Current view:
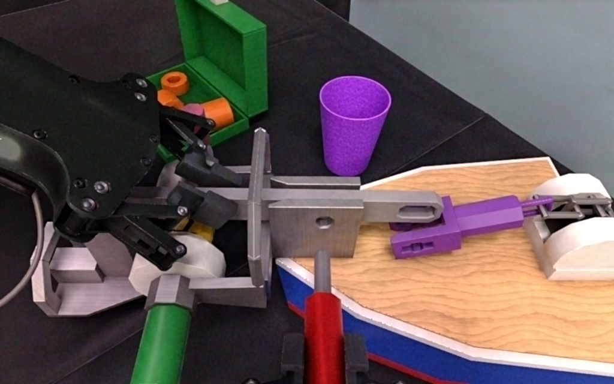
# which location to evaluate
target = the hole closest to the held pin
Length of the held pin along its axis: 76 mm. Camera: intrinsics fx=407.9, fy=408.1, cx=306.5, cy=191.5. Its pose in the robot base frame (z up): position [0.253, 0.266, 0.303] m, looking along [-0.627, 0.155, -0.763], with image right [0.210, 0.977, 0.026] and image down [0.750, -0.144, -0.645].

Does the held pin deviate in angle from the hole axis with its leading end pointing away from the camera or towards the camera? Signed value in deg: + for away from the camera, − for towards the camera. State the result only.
12
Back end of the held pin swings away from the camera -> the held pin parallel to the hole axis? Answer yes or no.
yes
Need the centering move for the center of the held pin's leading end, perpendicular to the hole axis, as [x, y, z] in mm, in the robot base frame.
[0.4, 1.9, 0.0]
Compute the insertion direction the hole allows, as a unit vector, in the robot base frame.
[-0.98, 0.20, 0.01]
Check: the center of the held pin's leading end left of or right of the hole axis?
left
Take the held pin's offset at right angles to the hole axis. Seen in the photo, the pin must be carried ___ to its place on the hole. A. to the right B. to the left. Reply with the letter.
A
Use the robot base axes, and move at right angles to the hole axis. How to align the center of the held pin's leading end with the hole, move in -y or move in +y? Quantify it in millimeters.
+y, 1.9 mm
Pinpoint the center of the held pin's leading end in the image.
(321, 249)
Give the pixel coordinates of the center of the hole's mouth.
(324, 222)
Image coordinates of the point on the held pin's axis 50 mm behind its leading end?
(323, 335)
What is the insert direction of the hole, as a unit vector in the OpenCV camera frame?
[-0.01, -0.77, 0.64]
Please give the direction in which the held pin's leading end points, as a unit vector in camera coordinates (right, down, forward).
[0.02, -0.62, 0.78]
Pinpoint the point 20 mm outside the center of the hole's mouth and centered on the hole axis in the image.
(325, 254)
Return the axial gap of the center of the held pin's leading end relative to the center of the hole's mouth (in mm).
17.4 mm
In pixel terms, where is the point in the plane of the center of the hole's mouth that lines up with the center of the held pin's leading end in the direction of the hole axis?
(320, 222)
